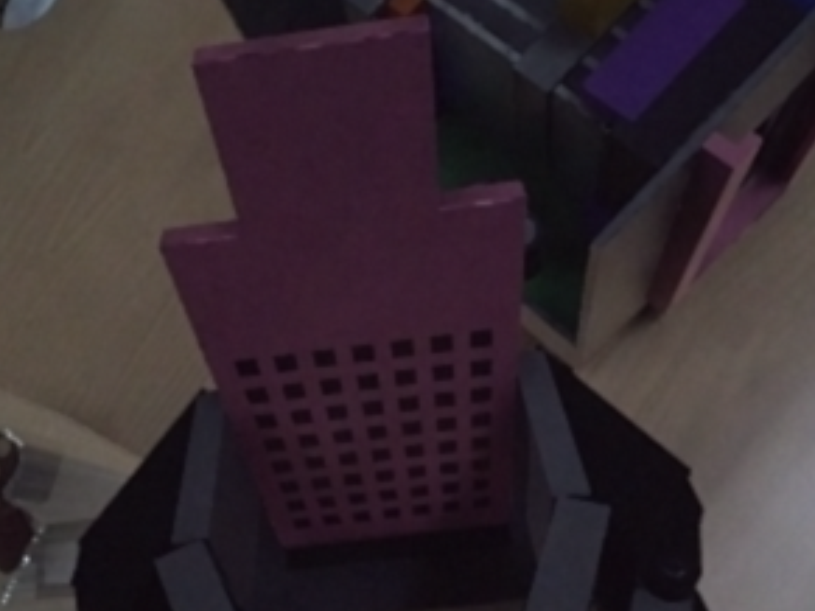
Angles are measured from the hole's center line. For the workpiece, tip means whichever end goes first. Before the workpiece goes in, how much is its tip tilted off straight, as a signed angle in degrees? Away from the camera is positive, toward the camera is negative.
-2°
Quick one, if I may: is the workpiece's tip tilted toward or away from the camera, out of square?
Toward
